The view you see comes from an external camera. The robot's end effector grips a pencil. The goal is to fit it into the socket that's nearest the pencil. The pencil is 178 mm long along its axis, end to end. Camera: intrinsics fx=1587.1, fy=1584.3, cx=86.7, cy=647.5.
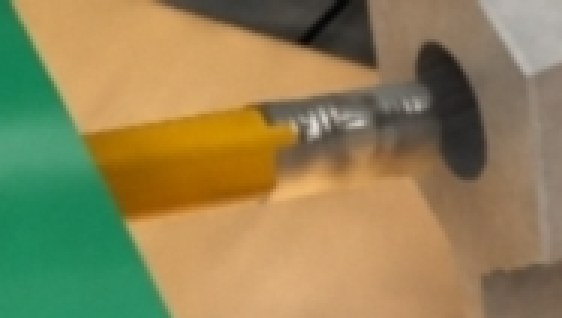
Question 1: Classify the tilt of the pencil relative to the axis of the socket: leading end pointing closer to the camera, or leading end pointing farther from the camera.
farther
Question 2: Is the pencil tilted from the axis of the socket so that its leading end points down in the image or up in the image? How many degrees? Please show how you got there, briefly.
Leading end at (415, 129)
20 mm back along its center line: (201, 165)
If it were straight, that would be at (199, 221)
The difference has a component of 49.1 px up in the image
At about 12.48 px/mm, that's 49.1 / 12.48 = 3.9 mm
Its tail end leans asin(3.9 / 20) = 11° that way, so its leading end points down in the image
Answer: 11 deg down
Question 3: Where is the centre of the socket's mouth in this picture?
(449, 112)
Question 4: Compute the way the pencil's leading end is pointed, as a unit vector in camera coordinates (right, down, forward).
[0.92, -0.25, 0.30]
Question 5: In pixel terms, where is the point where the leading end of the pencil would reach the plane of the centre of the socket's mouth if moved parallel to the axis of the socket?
(453, 112)
